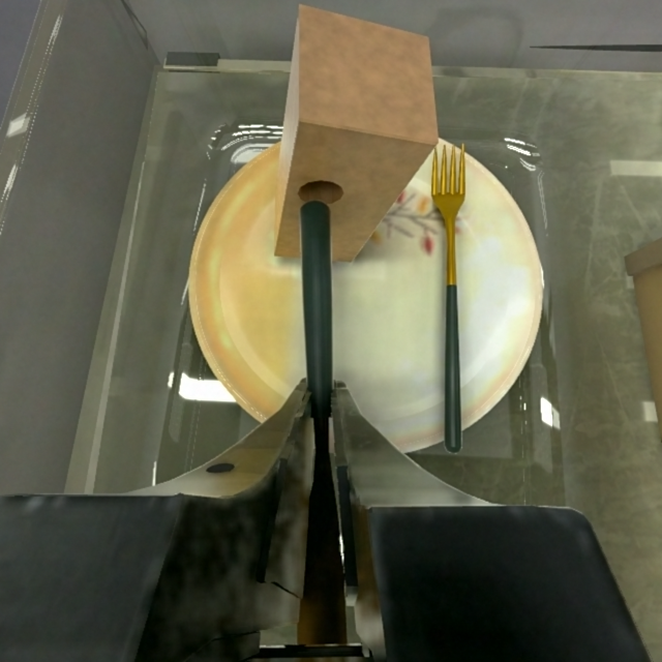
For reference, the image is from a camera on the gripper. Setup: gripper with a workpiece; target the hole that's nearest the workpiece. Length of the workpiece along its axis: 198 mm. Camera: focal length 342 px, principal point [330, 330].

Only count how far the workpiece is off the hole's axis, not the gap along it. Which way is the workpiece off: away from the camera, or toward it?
away

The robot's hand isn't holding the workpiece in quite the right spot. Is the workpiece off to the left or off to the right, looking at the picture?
It's off to the left.

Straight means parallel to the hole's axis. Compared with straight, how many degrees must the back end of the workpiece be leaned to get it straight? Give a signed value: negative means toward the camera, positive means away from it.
+2°

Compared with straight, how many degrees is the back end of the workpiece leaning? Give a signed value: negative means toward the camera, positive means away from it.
-2°
